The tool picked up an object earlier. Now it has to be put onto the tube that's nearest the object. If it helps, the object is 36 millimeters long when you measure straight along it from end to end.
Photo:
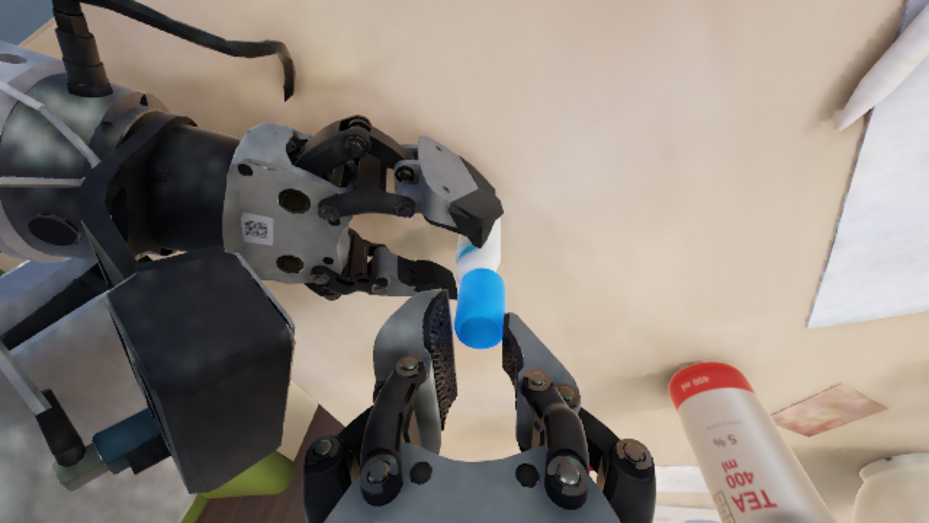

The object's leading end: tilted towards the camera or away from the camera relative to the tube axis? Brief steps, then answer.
Leading end at (482, 287)
30 mm back along its center line: (480, 323)
If it were straight, that would be at (479, 330)
The difference has a component of 6.0 px towards the camera
At about 1.43 px/mm, that's 6.0 / 1.43 = 4.2 mm
Its tail end leans asin(4.2 / 30) = 8° that way, so its leading end points away from the camera
Answer: away
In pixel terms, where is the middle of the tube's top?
(475, 279)
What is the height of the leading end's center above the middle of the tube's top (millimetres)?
2.8 mm
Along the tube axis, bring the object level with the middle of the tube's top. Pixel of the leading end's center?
(482, 283)
